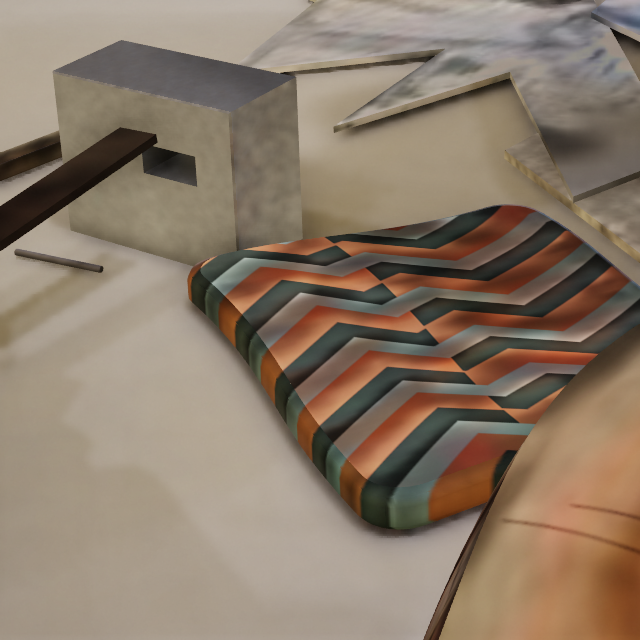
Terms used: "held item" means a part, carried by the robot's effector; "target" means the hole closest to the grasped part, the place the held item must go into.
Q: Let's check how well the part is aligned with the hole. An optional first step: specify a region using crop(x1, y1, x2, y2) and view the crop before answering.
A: crop(30, 0, 270, 240)
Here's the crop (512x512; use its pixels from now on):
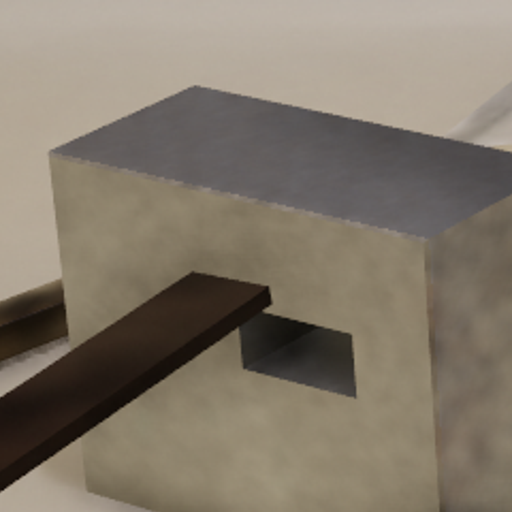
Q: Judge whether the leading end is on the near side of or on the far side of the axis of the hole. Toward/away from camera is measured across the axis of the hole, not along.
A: near side
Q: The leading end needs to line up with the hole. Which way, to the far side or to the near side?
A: far side
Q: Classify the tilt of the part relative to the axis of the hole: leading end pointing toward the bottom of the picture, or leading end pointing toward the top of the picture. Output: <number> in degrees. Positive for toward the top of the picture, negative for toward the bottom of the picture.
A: 5
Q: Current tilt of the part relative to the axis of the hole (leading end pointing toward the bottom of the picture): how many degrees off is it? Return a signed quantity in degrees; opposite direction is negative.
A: -5
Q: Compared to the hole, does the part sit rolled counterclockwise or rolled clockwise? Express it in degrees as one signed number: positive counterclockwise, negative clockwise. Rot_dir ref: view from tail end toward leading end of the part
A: 1
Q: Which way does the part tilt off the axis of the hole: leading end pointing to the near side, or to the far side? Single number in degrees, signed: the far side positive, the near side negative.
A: -4
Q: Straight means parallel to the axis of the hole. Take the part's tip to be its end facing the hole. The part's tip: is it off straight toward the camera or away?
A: Toward, by 4°.
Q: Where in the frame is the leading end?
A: [233, 286]
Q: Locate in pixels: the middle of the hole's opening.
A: [296, 351]
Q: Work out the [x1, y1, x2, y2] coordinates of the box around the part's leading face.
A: [195, 269, 272, 303]
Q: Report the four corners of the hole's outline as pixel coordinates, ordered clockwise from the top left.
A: [237, 305], [352, 334], [356, 398], [242, 368]
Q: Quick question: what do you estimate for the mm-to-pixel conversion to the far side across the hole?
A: 6.4
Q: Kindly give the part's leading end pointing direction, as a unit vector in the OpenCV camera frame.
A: [0.56, -0.51, 0.65]
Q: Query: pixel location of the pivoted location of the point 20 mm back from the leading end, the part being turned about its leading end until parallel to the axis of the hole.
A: [110, 350]
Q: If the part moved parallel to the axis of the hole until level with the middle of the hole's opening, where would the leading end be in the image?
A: [273, 265]
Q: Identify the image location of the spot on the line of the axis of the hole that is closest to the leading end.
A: [257, 373]
